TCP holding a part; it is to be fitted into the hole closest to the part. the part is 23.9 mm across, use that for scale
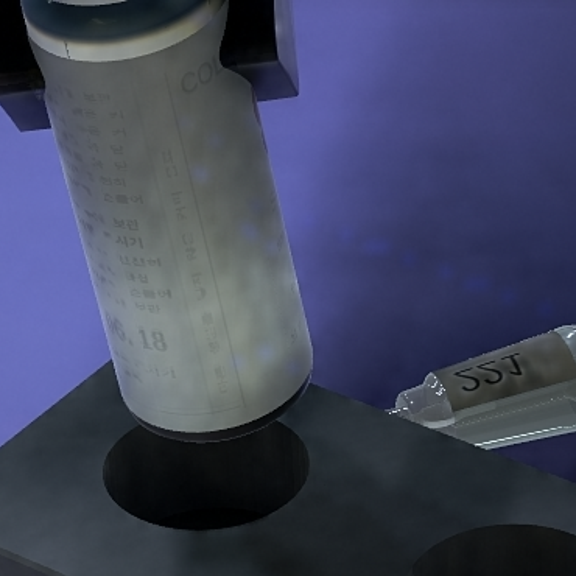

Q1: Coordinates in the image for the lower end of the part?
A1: (220, 386)
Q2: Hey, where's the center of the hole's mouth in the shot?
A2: (206, 467)
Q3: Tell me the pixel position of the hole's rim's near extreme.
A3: (210, 529)
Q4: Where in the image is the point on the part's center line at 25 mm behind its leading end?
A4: (181, 225)
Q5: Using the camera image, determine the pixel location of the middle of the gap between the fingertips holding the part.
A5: (147, 99)
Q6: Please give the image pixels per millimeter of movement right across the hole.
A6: 8.1
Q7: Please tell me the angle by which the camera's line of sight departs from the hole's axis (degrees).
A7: 54
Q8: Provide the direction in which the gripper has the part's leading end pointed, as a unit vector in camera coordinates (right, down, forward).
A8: [0.20, 0.77, 0.61]
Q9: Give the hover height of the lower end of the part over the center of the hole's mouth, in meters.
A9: 0.0133
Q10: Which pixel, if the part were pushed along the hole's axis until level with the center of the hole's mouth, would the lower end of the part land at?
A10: (226, 474)
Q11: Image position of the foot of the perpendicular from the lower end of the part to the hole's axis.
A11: (199, 380)
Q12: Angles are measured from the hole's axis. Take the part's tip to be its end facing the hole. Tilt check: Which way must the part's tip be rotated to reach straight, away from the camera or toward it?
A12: The tip must be rotated 3° toward the camera.
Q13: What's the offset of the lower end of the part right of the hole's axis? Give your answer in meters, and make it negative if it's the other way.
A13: 0.0025
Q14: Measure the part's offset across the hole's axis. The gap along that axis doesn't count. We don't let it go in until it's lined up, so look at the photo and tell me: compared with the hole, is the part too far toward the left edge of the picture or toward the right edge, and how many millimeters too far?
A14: Toward the right edge, 2.5 mm
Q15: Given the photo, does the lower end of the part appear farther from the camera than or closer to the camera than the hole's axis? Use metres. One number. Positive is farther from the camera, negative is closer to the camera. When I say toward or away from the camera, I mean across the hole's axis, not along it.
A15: -0.0017
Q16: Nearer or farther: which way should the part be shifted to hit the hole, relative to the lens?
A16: Farther
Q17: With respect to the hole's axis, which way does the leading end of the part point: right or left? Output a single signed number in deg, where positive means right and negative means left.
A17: 8
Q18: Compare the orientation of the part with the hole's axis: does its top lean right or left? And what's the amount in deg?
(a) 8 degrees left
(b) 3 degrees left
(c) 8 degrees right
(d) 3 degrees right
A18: a
